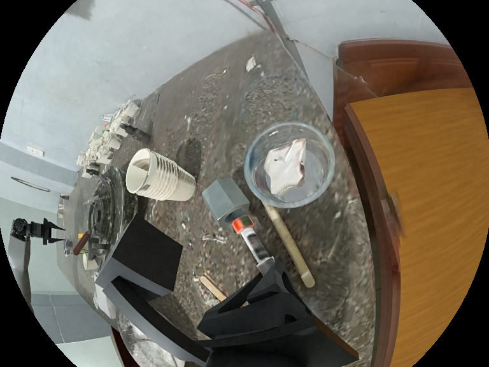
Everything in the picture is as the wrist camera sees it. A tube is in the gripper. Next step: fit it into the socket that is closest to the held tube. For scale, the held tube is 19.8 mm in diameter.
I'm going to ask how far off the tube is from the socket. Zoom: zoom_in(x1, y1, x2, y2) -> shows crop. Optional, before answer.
zoom_in(200, 180, 300, 280)
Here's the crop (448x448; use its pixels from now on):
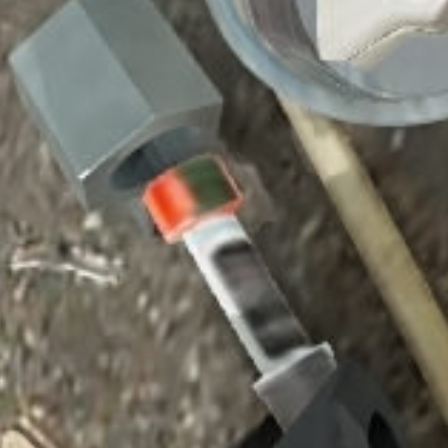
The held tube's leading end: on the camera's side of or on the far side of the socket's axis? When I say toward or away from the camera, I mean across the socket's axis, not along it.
far side
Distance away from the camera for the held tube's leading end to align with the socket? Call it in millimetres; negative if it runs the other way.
-12.0
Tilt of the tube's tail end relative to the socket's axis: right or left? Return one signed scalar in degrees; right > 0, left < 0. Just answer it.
-4
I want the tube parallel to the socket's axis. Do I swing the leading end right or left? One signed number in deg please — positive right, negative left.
-4
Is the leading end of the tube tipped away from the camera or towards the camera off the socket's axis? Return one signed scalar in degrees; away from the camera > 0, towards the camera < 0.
-5
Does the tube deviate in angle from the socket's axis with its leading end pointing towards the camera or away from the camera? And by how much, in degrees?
towards, 5°
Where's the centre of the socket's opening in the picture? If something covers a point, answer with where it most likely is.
x=154, y=159
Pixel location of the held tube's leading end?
x=178, y=174
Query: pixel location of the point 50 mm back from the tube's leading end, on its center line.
x=289, y=363
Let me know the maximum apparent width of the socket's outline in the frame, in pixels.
105 px
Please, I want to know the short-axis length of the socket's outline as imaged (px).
36 px
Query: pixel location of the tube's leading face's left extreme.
x=141, y=195
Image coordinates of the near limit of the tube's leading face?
x=172, y=165
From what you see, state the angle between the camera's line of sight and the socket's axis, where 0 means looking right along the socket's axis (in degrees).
70°
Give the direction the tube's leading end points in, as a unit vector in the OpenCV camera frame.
[-0.49, -0.78, 0.39]
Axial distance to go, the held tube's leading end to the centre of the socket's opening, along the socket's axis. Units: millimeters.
2.1 mm
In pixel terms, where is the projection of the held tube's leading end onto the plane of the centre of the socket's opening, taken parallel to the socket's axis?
x=173, y=167
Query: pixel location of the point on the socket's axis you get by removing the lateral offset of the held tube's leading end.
x=159, y=167
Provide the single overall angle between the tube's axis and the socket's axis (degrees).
6°
